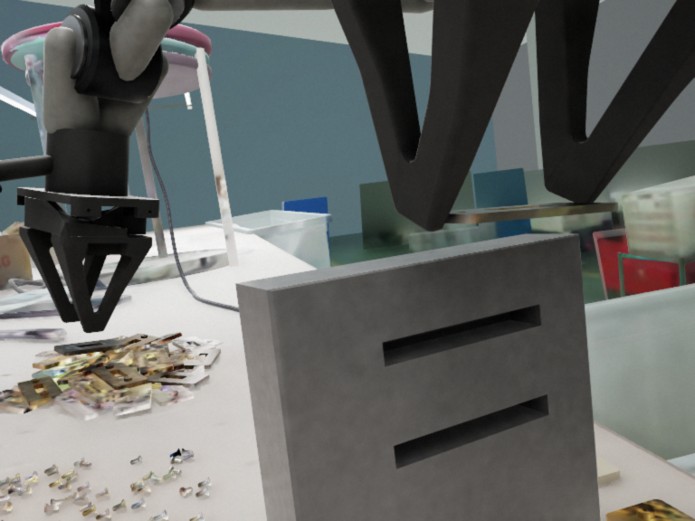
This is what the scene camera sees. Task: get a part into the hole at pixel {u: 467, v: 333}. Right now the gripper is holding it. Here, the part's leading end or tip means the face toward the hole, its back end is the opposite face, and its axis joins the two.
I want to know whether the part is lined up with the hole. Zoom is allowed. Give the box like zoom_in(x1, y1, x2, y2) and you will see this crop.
zoom_in(260, 60, 690, 490)
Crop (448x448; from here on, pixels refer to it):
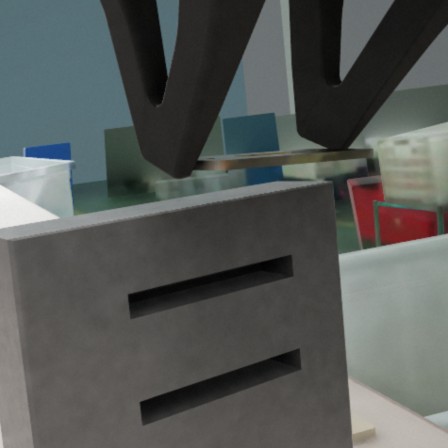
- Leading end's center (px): (238, 158)
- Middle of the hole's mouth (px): (216, 284)
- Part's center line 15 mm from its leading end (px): (285, 158)
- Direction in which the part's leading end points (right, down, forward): [-0.49, -0.07, 0.87]
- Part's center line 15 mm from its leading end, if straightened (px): (284, 155)
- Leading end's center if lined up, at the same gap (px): (223, 286)
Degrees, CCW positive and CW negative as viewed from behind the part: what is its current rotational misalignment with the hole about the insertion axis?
-3°
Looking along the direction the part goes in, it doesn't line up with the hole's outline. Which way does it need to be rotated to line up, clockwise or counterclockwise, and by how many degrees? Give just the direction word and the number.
counterclockwise 3
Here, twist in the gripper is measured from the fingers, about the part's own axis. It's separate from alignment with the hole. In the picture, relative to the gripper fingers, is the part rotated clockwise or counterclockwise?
It's rotated clockwise.
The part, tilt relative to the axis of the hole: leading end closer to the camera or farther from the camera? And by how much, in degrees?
1° closer
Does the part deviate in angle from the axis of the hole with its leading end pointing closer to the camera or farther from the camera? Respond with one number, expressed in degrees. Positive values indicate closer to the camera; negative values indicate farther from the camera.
+1
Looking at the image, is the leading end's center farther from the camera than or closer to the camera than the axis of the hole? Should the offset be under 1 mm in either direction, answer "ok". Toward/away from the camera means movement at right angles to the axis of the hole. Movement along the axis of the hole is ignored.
Farther
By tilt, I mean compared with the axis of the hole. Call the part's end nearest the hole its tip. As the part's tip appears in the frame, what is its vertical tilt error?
Tip tilted up
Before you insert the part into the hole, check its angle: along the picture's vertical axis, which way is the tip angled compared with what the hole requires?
Up
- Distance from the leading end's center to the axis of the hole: 30.7 mm
